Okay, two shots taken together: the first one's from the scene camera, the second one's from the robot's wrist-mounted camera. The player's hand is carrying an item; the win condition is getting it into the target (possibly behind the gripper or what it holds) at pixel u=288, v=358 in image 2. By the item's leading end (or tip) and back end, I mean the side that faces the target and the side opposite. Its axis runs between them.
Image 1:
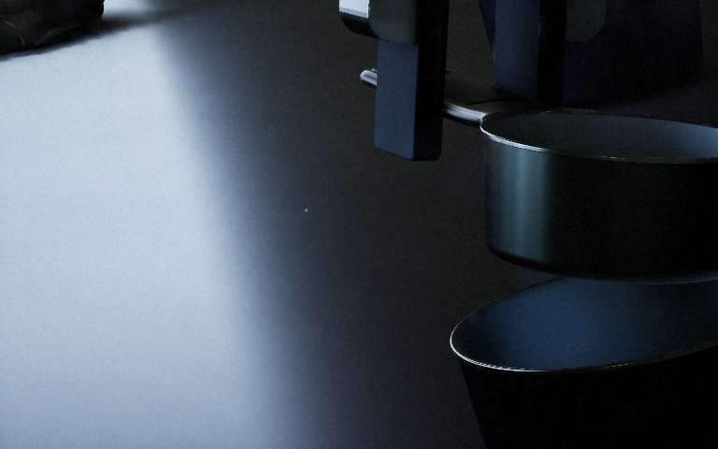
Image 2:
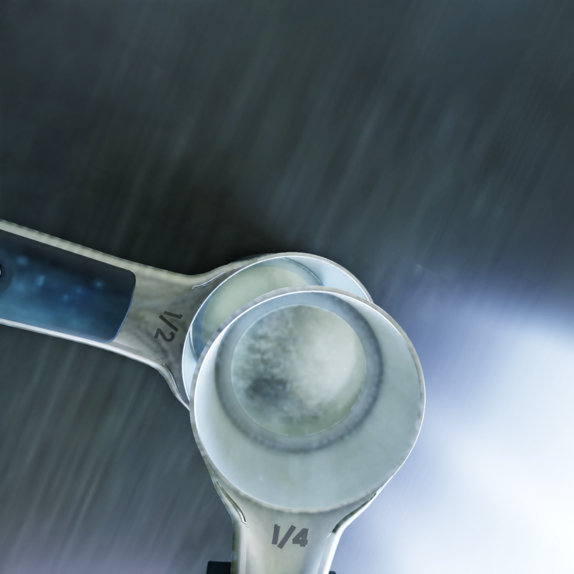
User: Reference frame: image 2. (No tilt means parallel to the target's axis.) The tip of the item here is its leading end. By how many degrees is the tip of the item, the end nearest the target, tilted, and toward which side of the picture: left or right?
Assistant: 13° to the right
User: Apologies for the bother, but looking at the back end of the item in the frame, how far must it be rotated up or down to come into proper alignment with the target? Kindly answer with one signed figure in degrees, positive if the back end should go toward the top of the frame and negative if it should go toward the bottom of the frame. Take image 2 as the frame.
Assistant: -6°
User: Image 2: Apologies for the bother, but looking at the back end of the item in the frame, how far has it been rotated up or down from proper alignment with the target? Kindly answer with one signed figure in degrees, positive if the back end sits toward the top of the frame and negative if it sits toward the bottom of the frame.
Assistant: +6°
